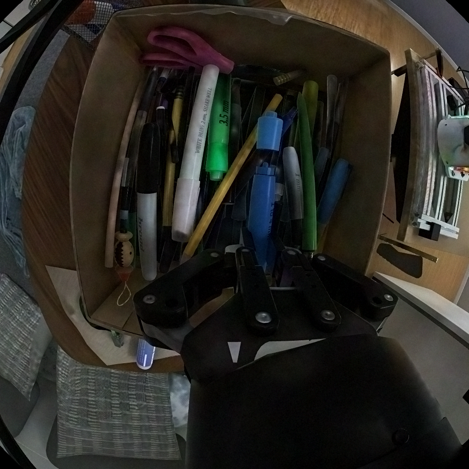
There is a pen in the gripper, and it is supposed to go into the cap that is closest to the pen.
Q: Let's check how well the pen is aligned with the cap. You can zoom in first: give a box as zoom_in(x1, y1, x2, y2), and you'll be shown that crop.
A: zoom_in(190, 90, 310, 210)
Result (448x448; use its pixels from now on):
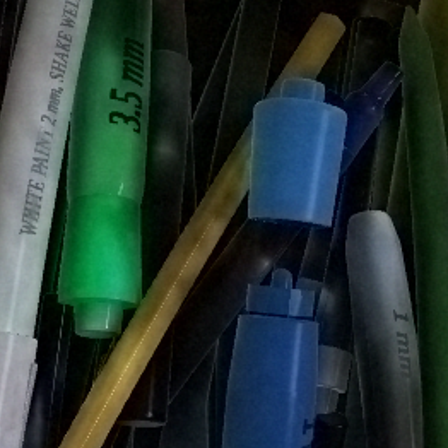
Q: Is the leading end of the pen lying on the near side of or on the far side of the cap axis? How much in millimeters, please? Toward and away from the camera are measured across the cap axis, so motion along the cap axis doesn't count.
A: Hard to tell from this view: probably between 16.0 mm to the near side and 5.0 mm to the far side. I'd look again from closer, or from another side.
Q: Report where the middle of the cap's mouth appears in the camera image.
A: (289, 222)
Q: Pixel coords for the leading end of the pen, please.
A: (283, 268)
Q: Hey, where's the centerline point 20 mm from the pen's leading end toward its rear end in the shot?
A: (274, 370)
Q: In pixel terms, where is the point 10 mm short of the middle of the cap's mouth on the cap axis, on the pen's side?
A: (283, 273)
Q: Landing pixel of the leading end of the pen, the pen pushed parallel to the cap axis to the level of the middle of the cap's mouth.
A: (287, 222)
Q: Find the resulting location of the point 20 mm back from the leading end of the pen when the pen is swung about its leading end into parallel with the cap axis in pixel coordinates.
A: (271, 370)
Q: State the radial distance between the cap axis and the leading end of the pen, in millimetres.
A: 1.6
